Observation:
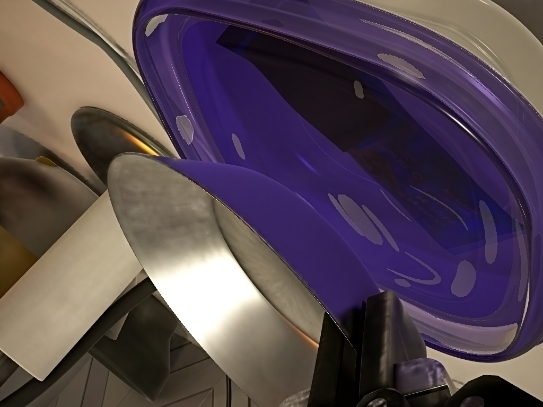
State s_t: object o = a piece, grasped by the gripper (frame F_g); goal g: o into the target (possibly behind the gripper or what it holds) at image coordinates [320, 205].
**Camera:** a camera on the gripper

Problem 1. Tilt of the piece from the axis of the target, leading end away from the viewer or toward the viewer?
away
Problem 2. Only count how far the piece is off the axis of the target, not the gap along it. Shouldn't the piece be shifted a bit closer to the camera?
No
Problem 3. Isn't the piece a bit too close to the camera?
Yes
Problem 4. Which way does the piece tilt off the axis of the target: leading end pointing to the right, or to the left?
right
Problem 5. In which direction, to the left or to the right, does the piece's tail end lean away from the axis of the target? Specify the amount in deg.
left, 9 deg
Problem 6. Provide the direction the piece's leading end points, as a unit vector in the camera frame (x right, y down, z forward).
[0.70, -0.58, 0.42]
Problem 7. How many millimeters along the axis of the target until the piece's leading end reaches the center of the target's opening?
26 mm
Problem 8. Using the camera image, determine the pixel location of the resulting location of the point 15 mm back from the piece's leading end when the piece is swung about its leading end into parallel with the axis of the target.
(270, 302)
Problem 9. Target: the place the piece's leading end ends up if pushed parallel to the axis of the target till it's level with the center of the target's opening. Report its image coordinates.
(337, 215)
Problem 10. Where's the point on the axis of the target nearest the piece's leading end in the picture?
(279, 258)
